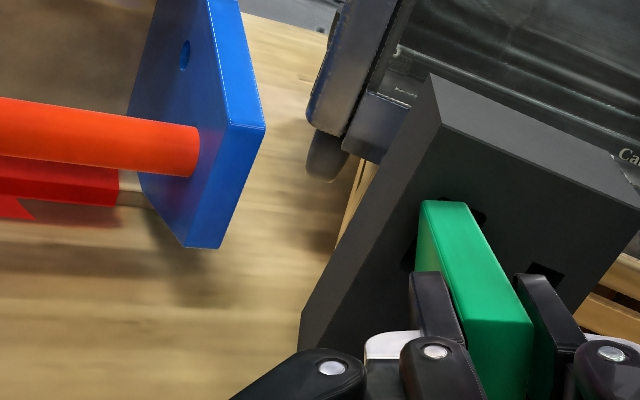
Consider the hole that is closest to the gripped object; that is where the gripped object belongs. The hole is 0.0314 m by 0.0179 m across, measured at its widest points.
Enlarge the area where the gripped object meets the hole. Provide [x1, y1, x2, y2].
[260, 50, 610, 400]
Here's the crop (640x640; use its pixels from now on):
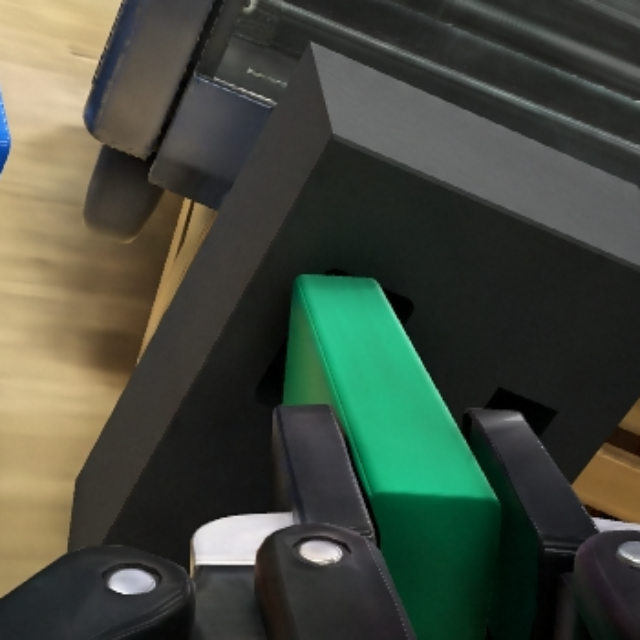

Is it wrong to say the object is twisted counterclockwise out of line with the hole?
No

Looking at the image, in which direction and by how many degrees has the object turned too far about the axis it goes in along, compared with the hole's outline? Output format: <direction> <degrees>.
counterclockwise 21

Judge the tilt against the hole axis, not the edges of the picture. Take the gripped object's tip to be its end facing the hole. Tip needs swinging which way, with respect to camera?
Toward the camera.

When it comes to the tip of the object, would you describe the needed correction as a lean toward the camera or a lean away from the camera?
Toward

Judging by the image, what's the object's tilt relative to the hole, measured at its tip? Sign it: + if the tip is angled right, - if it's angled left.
-3°

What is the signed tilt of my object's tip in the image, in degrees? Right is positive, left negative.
-3°

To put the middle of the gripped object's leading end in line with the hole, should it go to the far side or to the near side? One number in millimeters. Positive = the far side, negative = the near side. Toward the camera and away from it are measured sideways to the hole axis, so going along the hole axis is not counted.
2.3

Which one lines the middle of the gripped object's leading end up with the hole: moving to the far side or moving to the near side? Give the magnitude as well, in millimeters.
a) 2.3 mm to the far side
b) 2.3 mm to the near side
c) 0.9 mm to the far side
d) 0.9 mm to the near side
a
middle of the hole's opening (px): (331, 352)
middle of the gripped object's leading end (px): (329, 352)
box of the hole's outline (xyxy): [249, 265, 418, 433]
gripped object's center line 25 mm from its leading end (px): (347, 403)
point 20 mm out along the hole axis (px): (343, 416)
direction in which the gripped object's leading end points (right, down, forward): [0.05, -0.27, 0.96]
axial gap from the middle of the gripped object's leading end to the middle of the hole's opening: 3.6 mm
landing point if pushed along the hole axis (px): (327, 342)
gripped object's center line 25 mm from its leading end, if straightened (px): (344, 435)
